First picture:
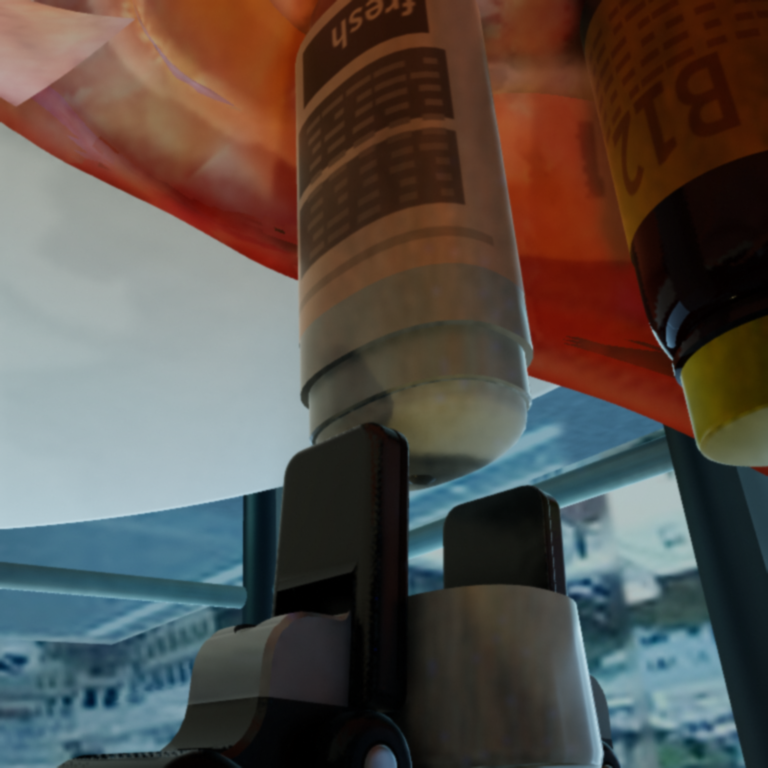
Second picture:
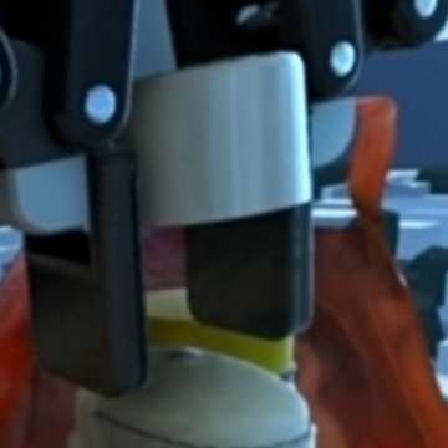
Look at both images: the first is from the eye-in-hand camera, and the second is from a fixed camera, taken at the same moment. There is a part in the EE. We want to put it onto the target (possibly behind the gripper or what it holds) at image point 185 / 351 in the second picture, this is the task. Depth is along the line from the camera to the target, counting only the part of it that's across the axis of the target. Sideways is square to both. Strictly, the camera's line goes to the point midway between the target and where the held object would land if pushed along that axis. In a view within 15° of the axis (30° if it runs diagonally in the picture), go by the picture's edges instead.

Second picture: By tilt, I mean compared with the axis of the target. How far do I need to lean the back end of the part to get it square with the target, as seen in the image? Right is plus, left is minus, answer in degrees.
5°
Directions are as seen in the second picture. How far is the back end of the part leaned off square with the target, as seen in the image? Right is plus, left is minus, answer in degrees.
-5°
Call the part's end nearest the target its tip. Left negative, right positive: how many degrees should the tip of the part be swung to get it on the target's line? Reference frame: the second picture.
-5°
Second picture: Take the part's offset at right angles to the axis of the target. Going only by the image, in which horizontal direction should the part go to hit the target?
Rightward
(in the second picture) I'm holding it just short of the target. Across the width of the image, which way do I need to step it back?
To the right.
